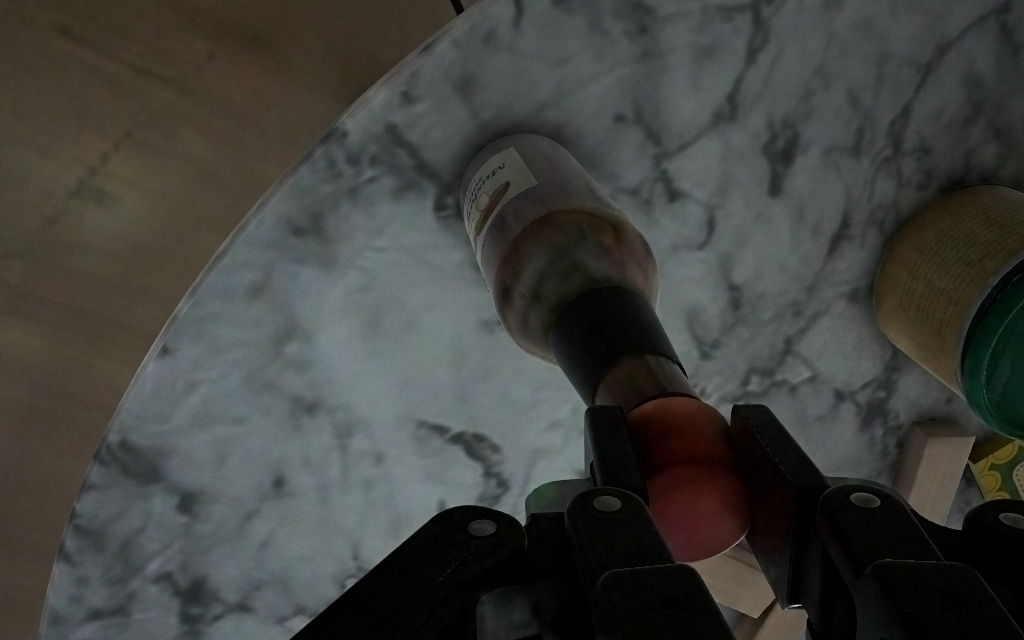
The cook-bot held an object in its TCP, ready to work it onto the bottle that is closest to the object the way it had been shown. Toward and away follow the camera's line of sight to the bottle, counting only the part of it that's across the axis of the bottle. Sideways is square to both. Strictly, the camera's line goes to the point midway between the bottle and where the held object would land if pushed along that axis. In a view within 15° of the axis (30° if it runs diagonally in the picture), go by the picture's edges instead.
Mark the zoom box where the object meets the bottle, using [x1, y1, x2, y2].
[540, 340, 760, 560]
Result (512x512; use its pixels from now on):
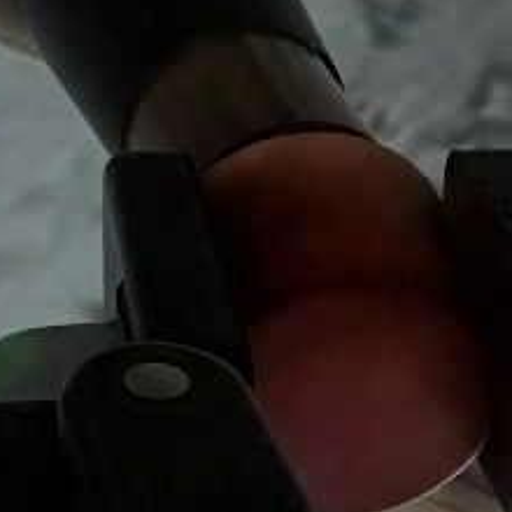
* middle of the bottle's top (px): [291, 225]
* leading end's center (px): [303, 252]
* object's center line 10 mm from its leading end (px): [322, 327]
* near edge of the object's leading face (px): [241, 146]
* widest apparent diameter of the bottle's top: 241 px
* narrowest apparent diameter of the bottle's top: 192 px
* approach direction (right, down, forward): [-0.16, -0.42, 0.89]
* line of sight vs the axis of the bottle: 38 degrees
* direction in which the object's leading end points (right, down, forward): [0.01, -0.47, 0.88]
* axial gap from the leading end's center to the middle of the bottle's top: 4.3 mm
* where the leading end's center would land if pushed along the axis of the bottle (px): [287, 225]
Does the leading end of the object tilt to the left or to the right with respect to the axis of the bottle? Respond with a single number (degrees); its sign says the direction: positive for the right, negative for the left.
10
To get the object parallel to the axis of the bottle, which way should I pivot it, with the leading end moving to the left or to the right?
left
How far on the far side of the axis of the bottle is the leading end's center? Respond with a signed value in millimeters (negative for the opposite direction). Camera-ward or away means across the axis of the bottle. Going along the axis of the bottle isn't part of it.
-0.3
